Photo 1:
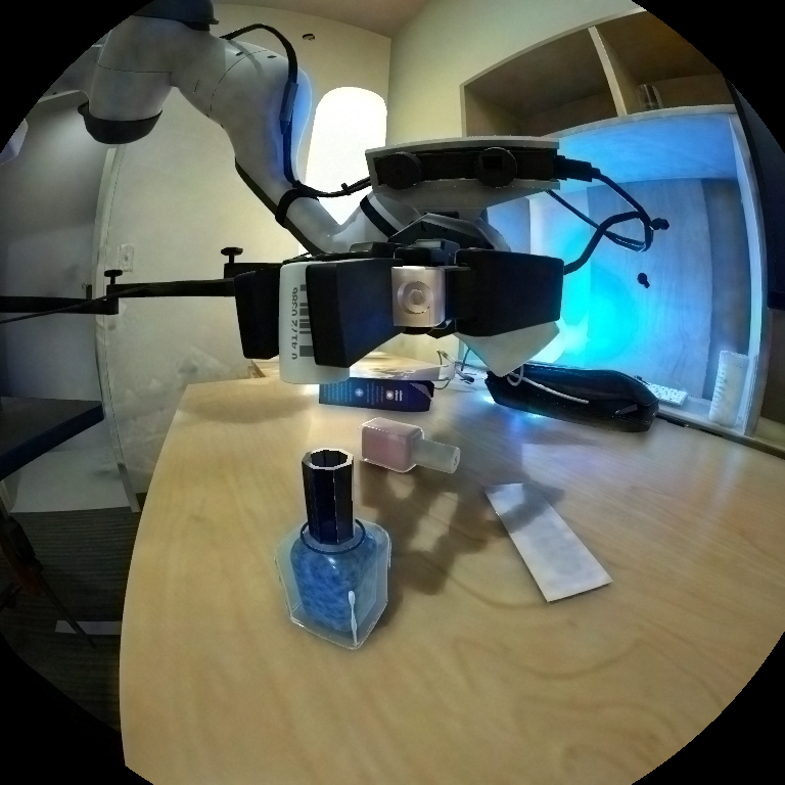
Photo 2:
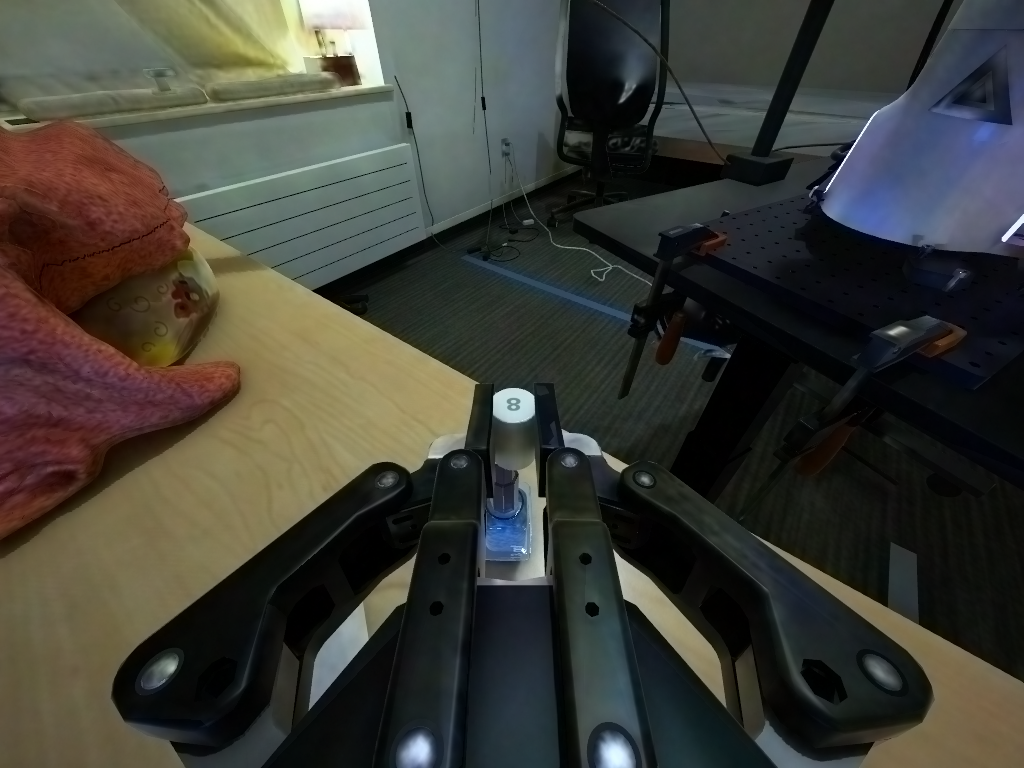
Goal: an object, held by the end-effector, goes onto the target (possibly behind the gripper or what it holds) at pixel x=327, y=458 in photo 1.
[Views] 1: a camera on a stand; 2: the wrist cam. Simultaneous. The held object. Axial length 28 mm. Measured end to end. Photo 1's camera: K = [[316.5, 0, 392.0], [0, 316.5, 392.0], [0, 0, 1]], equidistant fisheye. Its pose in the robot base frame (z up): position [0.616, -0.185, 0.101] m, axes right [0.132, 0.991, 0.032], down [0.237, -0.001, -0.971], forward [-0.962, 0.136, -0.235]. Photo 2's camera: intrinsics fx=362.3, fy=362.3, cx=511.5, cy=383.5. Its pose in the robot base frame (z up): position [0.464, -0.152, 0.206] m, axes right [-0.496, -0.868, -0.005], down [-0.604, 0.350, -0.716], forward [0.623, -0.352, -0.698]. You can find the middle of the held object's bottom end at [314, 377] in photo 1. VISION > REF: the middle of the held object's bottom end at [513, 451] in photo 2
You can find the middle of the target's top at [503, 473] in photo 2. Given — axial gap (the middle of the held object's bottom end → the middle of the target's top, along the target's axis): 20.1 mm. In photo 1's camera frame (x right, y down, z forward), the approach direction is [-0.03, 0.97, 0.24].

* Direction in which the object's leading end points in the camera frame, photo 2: [0.01, 0.72, 0.69]
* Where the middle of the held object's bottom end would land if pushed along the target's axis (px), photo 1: [317, 451]
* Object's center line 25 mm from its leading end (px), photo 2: [513, 409]
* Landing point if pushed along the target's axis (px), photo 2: [514, 478]

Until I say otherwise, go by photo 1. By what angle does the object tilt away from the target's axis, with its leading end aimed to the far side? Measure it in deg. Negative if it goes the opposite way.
1

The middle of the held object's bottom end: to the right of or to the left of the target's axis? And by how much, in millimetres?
Left, 2.6 mm

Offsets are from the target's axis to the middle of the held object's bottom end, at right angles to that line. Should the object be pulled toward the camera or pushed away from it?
pulled

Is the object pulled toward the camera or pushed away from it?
pushed
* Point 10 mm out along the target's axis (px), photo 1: [326, 421]

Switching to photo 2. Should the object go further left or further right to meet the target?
left
